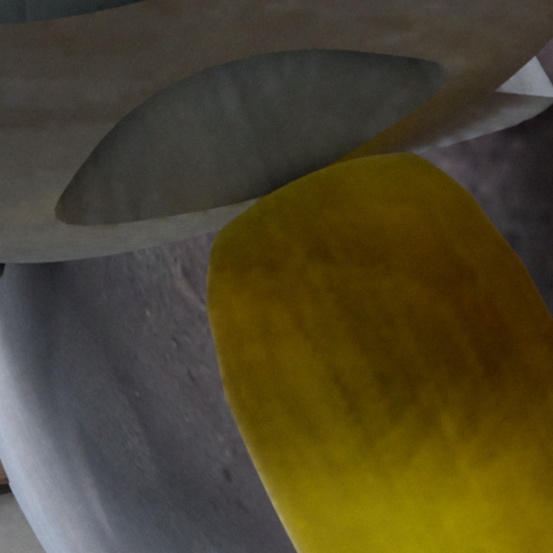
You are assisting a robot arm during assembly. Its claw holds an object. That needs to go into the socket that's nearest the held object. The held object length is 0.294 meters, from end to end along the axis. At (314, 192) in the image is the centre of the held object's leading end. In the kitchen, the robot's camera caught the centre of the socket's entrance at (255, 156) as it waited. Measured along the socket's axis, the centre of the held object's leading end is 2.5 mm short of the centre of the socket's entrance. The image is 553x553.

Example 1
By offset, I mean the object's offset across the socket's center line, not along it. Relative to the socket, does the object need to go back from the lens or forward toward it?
Forward toward the lens, 15.3 mm.

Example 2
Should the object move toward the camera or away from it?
toward

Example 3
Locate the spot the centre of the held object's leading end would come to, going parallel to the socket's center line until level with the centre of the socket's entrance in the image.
(306, 173)

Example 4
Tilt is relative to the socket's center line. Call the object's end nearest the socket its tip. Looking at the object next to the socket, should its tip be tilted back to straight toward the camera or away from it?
Its tip should be tilted back toward the camera.

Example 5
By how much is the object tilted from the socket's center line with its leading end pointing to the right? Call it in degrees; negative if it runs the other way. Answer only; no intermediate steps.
-0.7

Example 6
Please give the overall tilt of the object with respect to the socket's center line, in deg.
4.0
